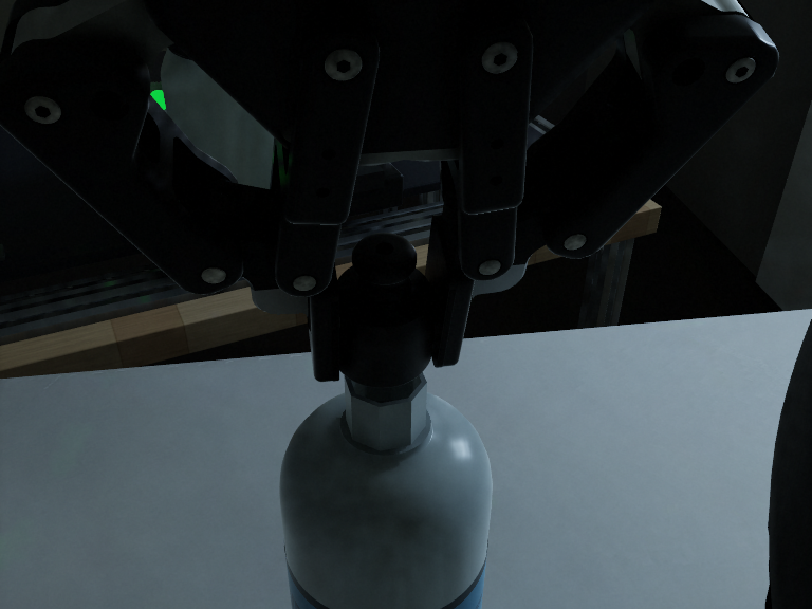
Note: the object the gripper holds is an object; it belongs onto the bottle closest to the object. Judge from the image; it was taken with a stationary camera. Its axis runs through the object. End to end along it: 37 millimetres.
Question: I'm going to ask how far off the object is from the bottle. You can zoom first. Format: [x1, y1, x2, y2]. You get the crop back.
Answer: [220, 140, 530, 450]
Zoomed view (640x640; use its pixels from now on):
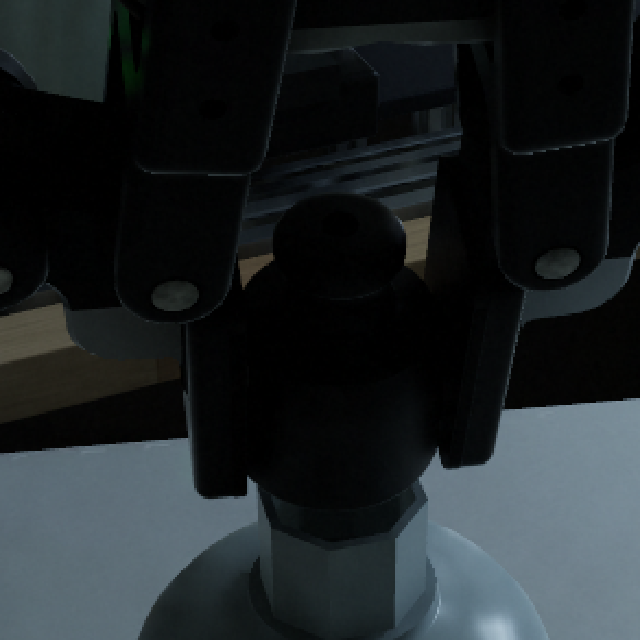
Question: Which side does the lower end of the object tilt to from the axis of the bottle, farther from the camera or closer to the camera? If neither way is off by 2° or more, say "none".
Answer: farther
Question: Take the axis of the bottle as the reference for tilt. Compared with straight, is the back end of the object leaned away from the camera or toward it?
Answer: Toward the camera
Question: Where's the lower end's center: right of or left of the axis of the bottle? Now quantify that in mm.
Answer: 1.0 mm left
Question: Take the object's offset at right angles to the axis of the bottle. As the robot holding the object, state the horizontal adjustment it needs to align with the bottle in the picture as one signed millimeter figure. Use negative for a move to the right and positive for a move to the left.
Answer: -1.0 mm
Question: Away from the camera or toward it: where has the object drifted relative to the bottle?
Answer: Away from it
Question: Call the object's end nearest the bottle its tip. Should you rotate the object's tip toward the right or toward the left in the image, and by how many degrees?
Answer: Toward the right, 2°
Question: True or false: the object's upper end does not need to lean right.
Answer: true
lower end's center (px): [333, 433]
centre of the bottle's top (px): [341, 492]
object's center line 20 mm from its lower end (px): [337, 326]
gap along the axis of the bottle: 6.1 mm
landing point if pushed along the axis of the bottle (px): [334, 469]
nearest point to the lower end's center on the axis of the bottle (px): [341, 456]
